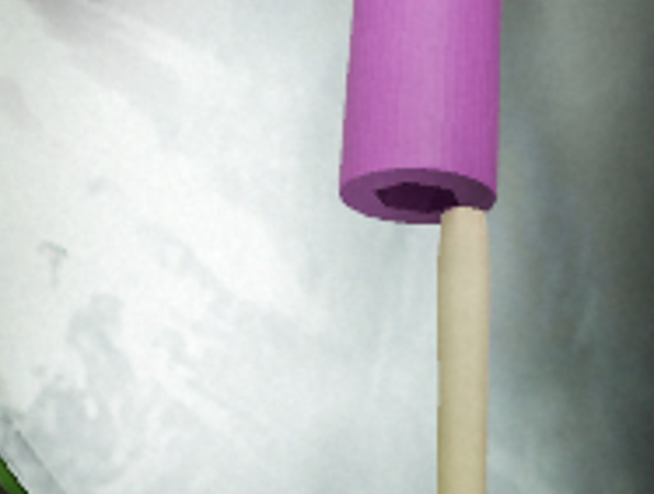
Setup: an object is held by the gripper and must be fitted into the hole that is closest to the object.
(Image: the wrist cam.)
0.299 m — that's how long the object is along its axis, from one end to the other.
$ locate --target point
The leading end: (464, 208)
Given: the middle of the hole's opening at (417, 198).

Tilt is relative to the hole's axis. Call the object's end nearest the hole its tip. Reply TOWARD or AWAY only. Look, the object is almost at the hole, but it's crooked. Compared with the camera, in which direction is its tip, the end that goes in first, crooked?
AWAY
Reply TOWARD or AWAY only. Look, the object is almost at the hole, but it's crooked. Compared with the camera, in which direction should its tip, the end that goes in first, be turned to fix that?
TOWARD
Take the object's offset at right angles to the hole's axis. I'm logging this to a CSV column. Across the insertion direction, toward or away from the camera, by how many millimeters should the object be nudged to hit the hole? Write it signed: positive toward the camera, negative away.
-10.2
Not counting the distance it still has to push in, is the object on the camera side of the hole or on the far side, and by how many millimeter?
On the camera side, 10.2 mm.
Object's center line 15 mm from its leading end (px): (463, 316)
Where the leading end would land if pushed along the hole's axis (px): (466, 171)
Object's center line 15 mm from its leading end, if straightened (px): (461, 322)
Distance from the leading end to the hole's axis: 0.0120 m
